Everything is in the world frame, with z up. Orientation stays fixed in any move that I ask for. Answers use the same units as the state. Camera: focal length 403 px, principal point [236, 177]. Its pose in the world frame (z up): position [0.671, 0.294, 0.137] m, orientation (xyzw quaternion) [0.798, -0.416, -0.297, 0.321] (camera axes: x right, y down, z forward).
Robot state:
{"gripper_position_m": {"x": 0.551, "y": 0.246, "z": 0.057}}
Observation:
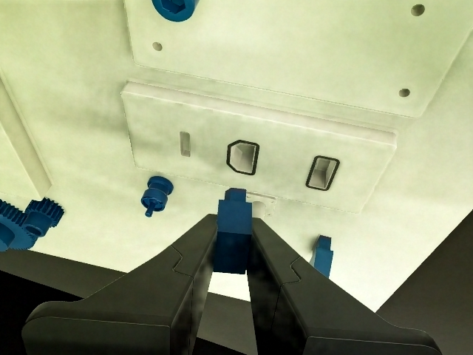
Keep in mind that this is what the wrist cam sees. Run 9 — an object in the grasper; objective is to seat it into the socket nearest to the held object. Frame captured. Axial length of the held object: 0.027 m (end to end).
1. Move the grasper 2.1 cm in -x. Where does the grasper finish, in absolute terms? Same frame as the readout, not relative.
{"x": 0.530, "y": 0.246, "z": 0.057}
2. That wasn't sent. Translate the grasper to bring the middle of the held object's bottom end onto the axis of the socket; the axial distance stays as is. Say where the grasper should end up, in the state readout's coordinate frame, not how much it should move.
{"x": 0.544, "y": 0.245, "z": 0.057}
